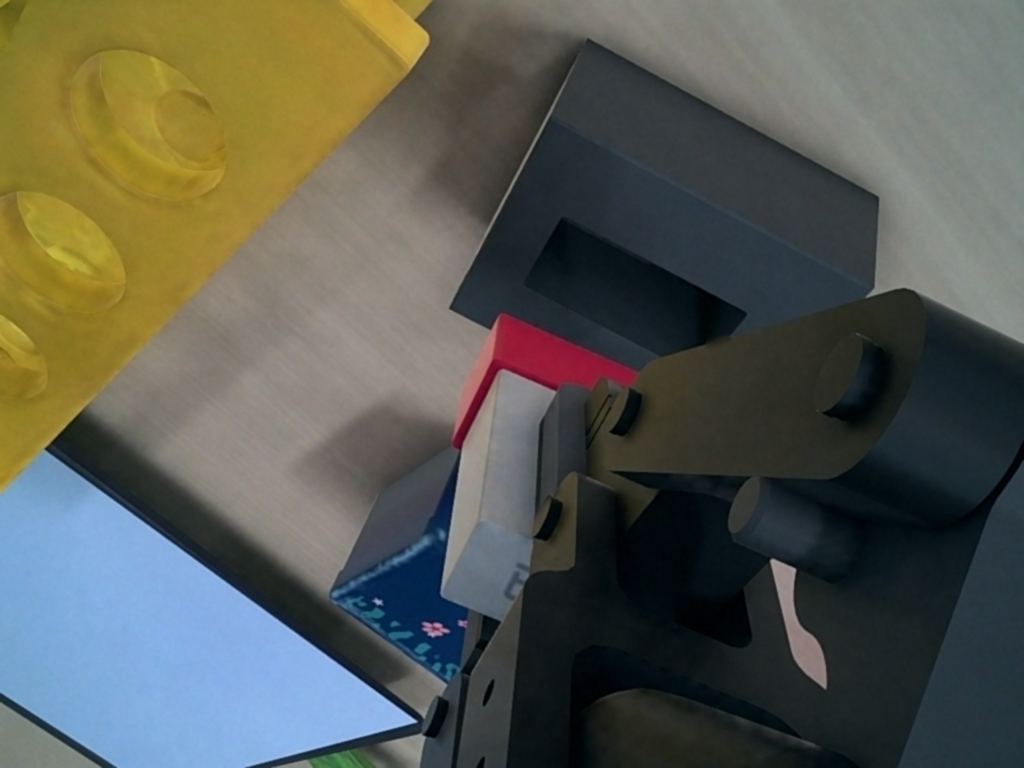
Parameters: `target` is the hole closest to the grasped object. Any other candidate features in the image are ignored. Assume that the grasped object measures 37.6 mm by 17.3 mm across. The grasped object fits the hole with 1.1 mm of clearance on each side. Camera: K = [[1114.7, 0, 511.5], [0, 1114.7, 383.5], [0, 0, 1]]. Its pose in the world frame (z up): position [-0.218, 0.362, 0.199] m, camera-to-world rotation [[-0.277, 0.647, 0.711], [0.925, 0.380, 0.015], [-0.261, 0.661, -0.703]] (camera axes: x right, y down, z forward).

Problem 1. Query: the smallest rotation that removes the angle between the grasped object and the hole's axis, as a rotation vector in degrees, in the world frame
[6, 22, 0]

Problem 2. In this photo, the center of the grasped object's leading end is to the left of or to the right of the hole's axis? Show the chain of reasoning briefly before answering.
Leading end at (576, 394), hole at (632, 298)
Gap along the axis ≈ 26.4 mm
Pushed straight in, it lands at (606, 303)
Its miss has a component of 23.6 px to the left
Scale that way ≈ 5.17 px/mm
Offset = 23.6 / 5.17 = 4.6 mm
Answer: Left

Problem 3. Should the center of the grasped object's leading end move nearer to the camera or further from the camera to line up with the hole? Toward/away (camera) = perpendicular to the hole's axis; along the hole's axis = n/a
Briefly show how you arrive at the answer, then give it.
Leading end at (576, 394), hole at (632, 298)
Gap along the axis ≈ 26.4 mm
Pushed straight in, it lands at (606, 303)
Its miss has a component of 12.7 px further from the camera
Scale that way ≈ 4.0 px/mm
Offset = 12.7 / 4.0 = 3.2 mm
Answer: Nearer

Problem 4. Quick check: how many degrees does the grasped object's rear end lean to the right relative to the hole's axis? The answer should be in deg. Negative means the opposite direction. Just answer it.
8

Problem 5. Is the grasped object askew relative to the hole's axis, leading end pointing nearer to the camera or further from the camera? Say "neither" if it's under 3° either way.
Further

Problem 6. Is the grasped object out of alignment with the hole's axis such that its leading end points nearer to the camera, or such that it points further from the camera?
Further

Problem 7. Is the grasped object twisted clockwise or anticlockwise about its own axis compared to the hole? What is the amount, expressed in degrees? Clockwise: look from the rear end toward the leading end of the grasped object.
2° anticlockwise

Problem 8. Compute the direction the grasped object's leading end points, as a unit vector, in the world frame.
[0.37, -0.10, -0.92]

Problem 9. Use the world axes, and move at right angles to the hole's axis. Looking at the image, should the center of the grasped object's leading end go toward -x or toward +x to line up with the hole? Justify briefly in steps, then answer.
Move to the right ≈ 4.6 mm, along [-0.12, 0.99, 0.00]
Move further from the camera ≈ -3.2 mm, along [0.99, 0.12, 0.00]
x: 4.6 × -0.12 + -3.2 × 0.99 = -3.7 mm
Answer: -x

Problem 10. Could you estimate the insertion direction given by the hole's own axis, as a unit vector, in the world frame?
[0.00, 0.00, -1.00]

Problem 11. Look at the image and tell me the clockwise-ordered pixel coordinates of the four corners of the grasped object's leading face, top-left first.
(500, 310), (693, 395), (648, 472), (460, 392)

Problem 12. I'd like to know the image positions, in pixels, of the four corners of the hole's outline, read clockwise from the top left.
(562, 215), (748, 313), (697, 375), (522, 284)

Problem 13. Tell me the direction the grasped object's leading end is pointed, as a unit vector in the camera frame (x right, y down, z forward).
[0.04, -0.41, 0.91]

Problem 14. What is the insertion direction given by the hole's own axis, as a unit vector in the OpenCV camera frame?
[0.26, -0.66, 0.70]

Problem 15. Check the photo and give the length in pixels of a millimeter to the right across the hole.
5.2

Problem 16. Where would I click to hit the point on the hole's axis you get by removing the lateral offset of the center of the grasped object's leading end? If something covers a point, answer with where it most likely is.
(605, 389)
